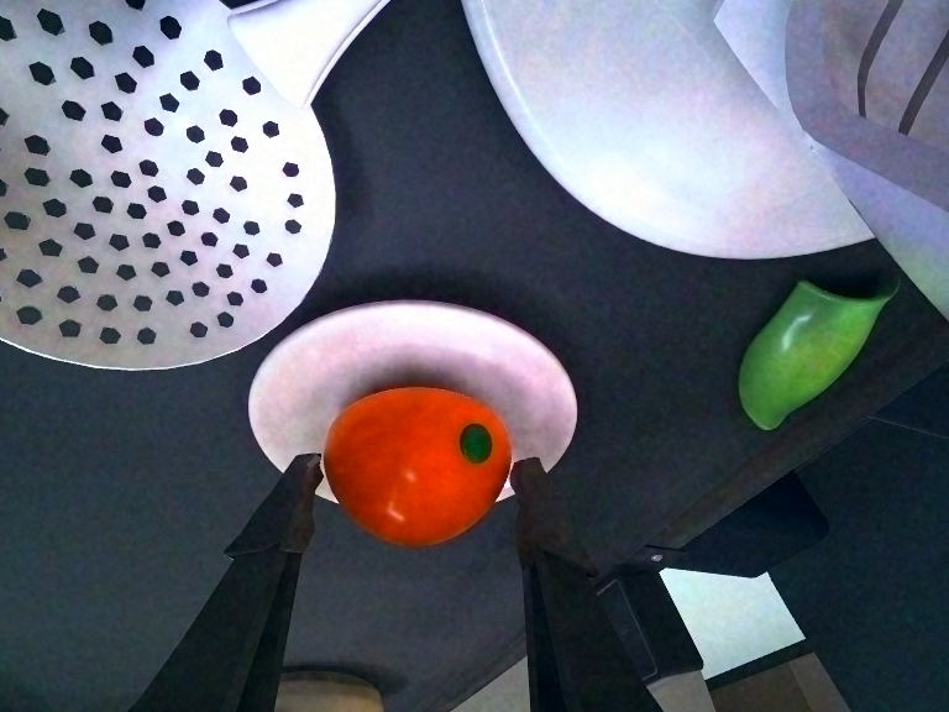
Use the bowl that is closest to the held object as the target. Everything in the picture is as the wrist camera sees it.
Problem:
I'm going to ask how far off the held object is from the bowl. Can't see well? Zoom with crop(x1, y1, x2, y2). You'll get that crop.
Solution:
crop(240, 170, 720, 650)
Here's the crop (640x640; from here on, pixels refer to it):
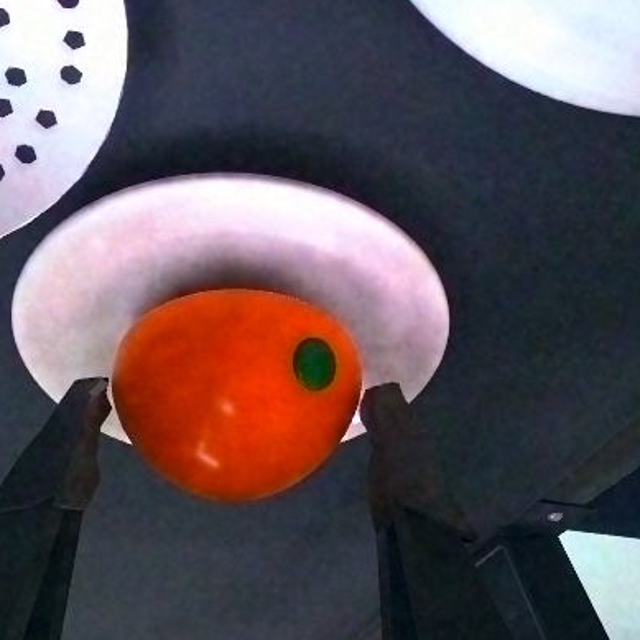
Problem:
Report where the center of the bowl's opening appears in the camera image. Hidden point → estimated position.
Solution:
(237, 355)
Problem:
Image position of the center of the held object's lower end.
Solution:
(239, 375)
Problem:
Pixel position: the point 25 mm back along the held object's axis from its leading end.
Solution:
(235, 474)
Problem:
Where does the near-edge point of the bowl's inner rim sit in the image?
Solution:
(243, 202)
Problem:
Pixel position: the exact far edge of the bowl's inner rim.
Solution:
(233, 455)
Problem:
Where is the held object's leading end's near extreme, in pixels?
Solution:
(243, 287)
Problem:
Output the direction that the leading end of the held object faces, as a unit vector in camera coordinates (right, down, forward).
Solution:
[-0.05, -0.65, 0.76]
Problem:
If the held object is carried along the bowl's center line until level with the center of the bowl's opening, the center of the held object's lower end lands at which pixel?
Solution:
(240, 365)
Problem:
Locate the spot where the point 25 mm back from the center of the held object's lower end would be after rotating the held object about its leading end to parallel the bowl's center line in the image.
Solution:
(235, 475)
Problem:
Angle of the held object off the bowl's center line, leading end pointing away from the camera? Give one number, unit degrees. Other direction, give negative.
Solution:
1.4
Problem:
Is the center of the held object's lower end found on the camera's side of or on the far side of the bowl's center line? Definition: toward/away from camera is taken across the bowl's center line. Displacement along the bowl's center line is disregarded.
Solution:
Far side
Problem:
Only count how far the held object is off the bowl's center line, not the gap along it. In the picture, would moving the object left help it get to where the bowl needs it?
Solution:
Yes
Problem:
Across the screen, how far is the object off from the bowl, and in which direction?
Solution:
0.7 mm to the right
